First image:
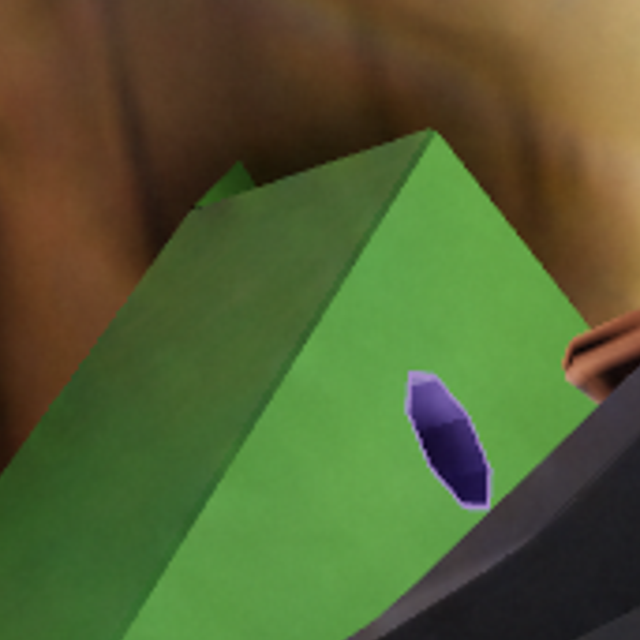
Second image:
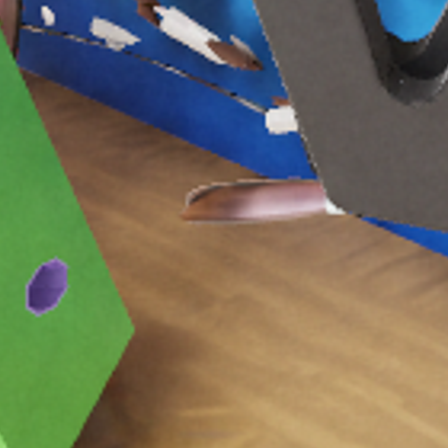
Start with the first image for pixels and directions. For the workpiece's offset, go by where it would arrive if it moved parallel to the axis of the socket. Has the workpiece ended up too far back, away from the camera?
No
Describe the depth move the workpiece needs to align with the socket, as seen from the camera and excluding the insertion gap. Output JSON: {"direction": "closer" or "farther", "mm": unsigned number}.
{"direction": "farther", "mm": 7.9}
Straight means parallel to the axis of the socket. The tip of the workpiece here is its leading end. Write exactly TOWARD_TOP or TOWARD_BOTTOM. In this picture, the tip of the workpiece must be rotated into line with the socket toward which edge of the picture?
TOWARD_TOP
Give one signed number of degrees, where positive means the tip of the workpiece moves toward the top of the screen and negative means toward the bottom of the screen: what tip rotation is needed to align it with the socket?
5.4
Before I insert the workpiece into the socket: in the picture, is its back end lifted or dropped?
Lifted
